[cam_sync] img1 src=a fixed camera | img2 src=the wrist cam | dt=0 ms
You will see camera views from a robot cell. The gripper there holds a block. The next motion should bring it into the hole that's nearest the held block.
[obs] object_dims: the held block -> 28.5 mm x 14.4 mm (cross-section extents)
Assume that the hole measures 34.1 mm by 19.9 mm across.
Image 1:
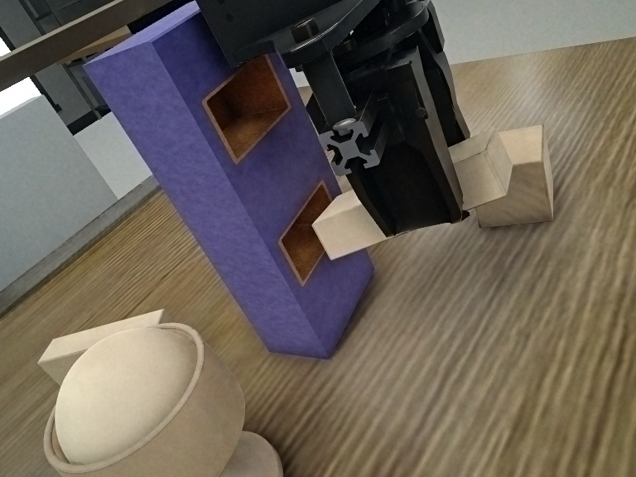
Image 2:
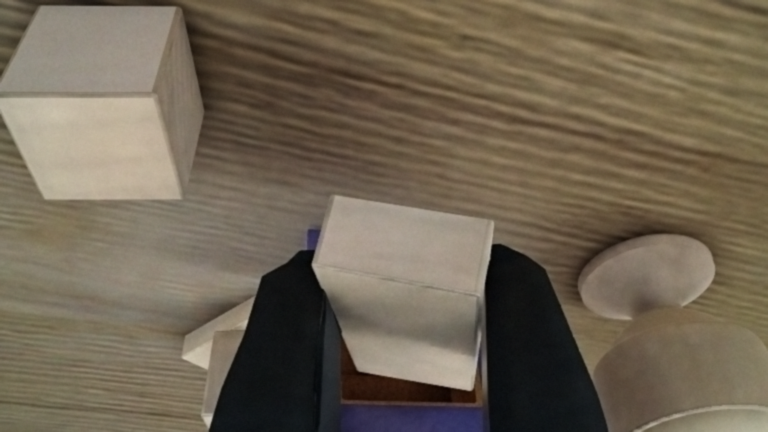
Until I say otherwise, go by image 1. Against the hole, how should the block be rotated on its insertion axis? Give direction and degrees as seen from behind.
Anticlockwise 14°
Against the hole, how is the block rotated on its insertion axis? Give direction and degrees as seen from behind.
Clockwise 14°
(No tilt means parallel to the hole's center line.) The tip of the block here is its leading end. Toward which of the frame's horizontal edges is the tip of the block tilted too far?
Toward the bottom edge
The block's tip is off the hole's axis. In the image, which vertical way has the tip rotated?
Down
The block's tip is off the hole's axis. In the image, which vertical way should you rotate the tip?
Up
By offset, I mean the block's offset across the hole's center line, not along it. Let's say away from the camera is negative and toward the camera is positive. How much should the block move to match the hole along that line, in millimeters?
-2.1 mm
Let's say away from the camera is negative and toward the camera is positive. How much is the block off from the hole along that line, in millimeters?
+2.1 mm
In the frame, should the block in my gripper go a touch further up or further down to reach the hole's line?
down
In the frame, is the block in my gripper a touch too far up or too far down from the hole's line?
up
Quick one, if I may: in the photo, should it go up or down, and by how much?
Down, 1.2 mm
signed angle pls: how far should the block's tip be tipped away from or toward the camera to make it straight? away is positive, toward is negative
+3°
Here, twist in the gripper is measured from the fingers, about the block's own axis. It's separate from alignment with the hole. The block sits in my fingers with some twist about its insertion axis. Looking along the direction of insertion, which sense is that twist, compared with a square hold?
Clockwise
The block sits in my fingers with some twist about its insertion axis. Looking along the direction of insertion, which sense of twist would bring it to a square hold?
Counterclockwise
